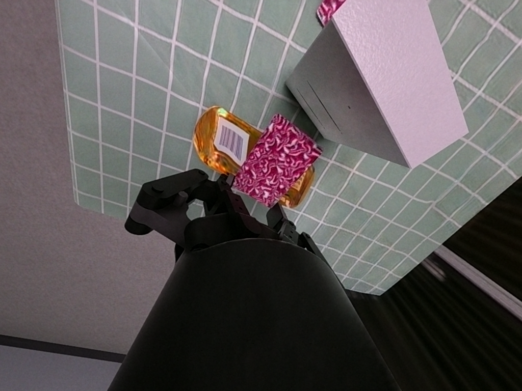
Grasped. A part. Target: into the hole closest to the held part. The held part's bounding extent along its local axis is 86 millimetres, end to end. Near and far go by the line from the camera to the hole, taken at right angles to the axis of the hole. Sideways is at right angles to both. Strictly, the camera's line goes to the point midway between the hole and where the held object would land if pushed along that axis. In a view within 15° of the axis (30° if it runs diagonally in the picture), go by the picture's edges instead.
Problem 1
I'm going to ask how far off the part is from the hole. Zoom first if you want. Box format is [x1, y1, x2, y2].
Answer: [190, 20, 380, 210]
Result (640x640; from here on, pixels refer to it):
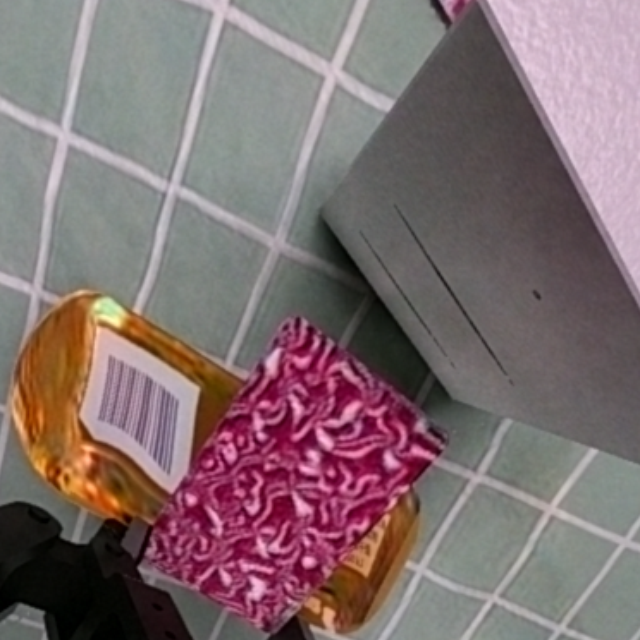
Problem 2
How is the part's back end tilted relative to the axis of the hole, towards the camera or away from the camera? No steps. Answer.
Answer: away
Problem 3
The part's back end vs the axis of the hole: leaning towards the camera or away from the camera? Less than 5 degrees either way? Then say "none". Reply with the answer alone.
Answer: away
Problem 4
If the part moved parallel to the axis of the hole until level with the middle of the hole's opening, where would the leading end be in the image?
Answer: (460, 301)
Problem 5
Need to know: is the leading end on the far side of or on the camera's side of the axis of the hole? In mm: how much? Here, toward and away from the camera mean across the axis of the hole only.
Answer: camera's side, 2 mm
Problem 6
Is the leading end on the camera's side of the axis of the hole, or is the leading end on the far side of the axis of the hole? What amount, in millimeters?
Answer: camera's side, 2 mm
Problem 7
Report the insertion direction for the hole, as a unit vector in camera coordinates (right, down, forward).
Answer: [0.73, -0.61, -0.30]
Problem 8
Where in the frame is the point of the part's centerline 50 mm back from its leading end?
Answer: (268, 517)
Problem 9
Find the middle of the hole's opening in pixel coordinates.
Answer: (457, 302)
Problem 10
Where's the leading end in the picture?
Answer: (377, 376)
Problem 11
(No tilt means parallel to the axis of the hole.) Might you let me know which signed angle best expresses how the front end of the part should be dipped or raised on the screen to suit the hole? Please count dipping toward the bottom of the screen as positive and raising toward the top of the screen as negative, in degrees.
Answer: +11°
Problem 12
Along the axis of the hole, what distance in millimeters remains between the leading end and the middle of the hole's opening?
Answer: 26 mm
